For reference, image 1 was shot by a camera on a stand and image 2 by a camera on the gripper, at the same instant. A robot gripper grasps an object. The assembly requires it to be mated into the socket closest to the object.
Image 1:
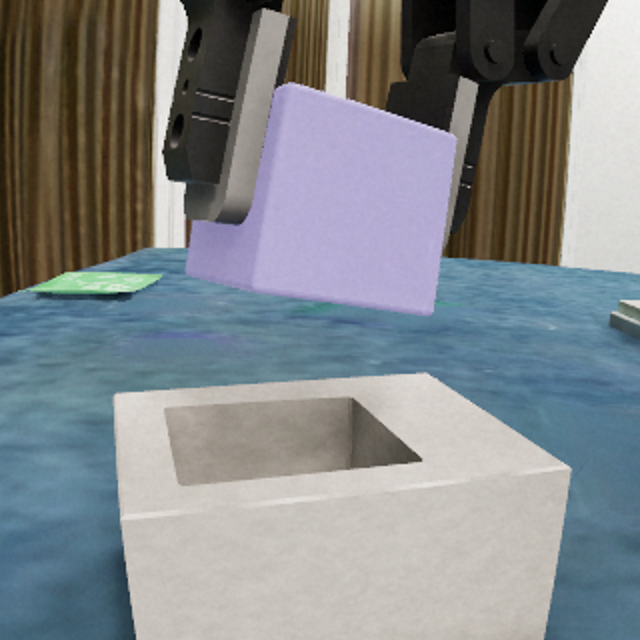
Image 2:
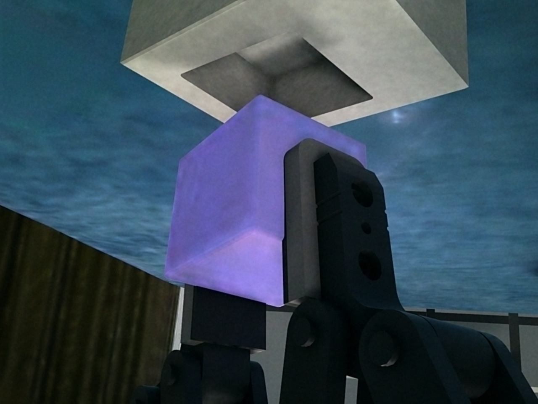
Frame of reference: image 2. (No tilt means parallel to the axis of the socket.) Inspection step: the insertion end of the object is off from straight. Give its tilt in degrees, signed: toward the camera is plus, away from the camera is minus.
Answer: -10°
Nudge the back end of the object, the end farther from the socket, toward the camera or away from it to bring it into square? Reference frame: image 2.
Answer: Away from it
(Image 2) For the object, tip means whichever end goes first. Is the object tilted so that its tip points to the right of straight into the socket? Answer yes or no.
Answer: no
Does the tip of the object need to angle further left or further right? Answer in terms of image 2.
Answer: Further right
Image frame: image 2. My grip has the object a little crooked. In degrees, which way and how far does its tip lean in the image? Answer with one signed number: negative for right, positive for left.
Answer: 4°
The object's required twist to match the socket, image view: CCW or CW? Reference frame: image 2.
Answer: CW
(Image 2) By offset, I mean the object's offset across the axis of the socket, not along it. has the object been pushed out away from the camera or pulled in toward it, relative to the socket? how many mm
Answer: pulled in toward the camera, 9.1 mm
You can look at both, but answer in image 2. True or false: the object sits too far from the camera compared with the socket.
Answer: False
